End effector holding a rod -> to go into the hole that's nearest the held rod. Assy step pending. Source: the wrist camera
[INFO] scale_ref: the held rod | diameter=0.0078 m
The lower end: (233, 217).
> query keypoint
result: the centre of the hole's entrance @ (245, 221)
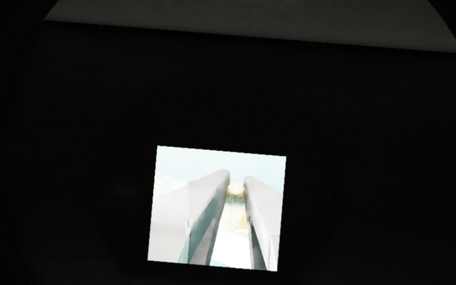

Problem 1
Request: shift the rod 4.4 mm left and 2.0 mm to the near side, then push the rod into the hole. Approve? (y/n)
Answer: No. That move goes the wrong way. Tilt the rod's top 12° left, pivoting on its lower end. Move the rod 4.4 mm right and 2.0 mm to the near side. Then push it straight in.
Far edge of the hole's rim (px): (242, 213)
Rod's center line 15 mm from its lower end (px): (235, 200)
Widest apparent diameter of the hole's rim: 18 px
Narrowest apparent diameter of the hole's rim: 16 px
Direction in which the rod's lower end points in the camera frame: [-0.04, 0.60, 0.80]
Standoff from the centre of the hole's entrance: 3.6 mm
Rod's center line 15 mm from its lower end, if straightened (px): (227, 201)
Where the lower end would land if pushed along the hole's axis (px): (234, 220)
